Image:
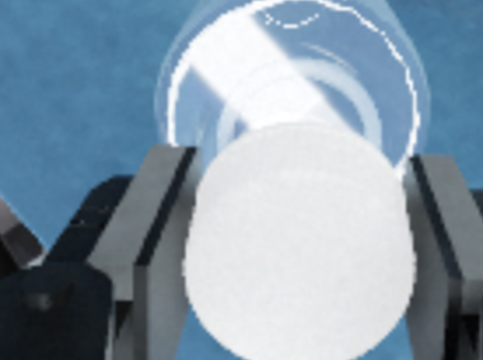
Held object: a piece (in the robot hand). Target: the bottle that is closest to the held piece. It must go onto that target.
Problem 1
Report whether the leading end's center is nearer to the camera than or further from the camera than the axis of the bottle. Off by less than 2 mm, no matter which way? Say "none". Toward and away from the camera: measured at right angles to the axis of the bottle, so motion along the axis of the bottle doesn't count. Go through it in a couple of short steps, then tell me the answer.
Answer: Leading end at [300, 217], bottle at [299, 142]
Gap along the axis ≈ 30.6 mm
Pushed straight on, it lands at [301, 142]
Its miss has a component of 0.0 px nearer to the camera
Scale that way ≈ 5.02 px/mm
Offset = 0.0 / 5.02 = 0.0 mm
Final answer: none
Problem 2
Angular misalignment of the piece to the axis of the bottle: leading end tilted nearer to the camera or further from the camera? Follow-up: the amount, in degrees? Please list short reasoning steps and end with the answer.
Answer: If it were straight, the piece would be seen about 26° from end-on
It's seen about 32° from end-on
Its back end leans 32 - 26 = 6° further from the camera, so its leading end points nearer to the camera
Final answer: 6 degrees nearer
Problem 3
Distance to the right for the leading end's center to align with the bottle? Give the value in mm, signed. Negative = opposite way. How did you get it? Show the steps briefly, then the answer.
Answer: Leading end at [300, 217], bottle at [299, 142]
Gap along the axis ≈ 30.6 mm
Pushed straight on, it lands at [301, 142]
Its miss has a component of 1.8 px to the right
Scale that way ≈ 5.3 px/mm
Offset = 1.8 / 5.3 = 0.3 mm
Final answer: -0.3
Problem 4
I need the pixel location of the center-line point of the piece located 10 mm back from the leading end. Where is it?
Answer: [299, 256]
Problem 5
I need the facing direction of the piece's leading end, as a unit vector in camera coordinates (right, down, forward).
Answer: [-0.01, -0.27, 0.96]
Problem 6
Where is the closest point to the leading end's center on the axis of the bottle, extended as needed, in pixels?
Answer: [298, 217]
